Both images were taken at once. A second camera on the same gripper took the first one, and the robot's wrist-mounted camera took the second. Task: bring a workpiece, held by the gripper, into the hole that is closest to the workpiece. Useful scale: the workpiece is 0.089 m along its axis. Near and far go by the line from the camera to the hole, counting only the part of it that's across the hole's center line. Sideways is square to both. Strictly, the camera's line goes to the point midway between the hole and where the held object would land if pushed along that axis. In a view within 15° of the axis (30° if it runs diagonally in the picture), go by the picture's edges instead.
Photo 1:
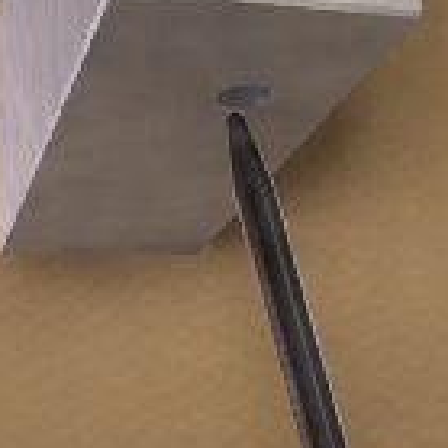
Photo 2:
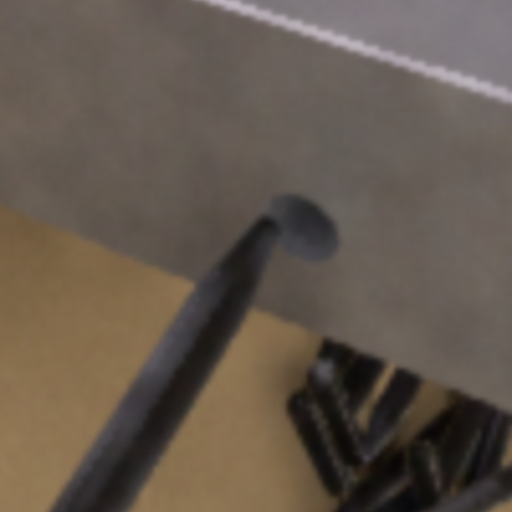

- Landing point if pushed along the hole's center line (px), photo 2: [279, 210]
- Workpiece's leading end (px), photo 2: [272, 220]

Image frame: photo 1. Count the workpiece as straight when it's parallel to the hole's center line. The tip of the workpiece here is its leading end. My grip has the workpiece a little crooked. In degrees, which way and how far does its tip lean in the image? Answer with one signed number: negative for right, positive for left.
10°

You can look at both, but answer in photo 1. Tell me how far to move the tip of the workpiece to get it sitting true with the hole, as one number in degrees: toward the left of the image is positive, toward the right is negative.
-10°
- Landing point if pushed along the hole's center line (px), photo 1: [232, 103]
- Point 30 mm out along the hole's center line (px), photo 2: [106, 511]

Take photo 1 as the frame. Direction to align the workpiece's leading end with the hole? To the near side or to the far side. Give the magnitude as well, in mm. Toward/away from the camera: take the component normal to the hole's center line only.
Near side, 2 mm

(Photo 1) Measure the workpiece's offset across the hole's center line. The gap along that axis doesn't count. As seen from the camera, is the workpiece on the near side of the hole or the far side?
far
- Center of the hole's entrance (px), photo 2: [301, 228]
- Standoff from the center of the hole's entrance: 1 mm
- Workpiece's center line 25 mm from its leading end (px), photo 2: [107, 482]
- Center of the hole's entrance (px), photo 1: [246, 97]

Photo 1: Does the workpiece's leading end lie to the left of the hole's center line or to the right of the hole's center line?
Left

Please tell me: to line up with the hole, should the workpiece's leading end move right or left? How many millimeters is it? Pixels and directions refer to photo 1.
Right, 2 mm
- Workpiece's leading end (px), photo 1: [233, 113]
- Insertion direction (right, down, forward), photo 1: [-0.11, -0.97, 0.20]

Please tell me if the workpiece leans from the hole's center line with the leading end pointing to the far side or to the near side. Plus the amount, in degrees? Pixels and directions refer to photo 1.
Near side, 5°

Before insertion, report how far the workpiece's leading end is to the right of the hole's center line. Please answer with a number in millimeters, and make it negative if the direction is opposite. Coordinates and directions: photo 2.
-2
